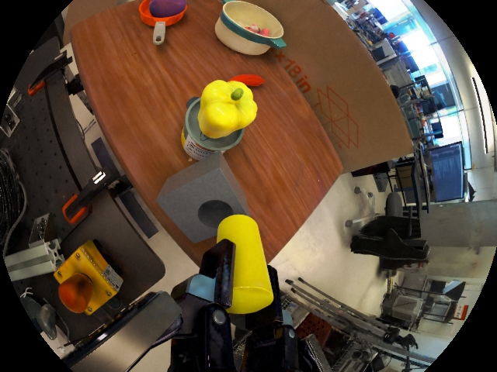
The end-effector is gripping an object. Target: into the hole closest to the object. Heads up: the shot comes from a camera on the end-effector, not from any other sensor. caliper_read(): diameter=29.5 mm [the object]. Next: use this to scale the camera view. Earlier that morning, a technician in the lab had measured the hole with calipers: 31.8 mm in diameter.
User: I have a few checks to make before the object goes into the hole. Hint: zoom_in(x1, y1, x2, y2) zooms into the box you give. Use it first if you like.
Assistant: zoom_in(100, 160, 310, 370)
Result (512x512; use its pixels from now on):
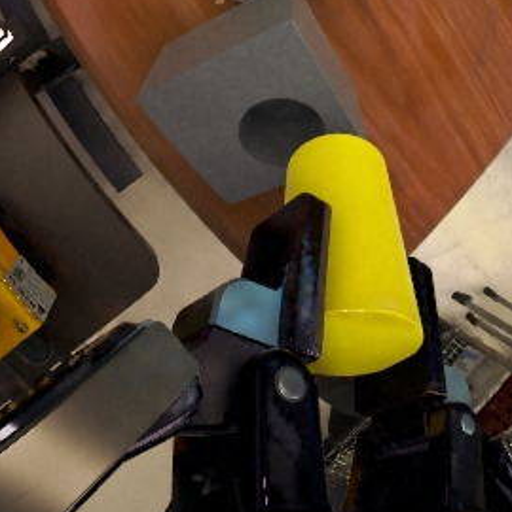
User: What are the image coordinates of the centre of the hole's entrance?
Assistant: x=282, y=134
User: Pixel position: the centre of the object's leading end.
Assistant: x=336, y=173
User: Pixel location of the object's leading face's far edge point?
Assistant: x=336, y=209
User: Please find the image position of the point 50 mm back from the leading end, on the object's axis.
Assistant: x=347, y=316
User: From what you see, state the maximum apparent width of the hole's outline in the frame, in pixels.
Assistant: 88 px
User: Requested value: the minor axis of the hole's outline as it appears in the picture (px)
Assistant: 68 px
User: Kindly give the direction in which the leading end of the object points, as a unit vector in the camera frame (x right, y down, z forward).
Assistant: [-0.09, -0.41, 0.91]
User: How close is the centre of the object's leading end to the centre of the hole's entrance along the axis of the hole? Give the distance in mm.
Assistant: 29.1 mm
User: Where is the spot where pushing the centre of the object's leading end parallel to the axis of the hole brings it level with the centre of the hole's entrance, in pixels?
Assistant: x=329, y=116
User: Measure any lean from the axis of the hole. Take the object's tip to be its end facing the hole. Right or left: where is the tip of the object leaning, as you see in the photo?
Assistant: right
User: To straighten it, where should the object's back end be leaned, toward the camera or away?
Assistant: It should be leaned away from the camera.
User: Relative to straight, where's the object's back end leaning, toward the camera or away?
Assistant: It's leaning toward the camera.
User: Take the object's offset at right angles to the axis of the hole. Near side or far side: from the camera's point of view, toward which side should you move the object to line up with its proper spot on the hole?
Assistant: Far side
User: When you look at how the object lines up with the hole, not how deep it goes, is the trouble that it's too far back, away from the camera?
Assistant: No
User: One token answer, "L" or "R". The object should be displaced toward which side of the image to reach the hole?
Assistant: L
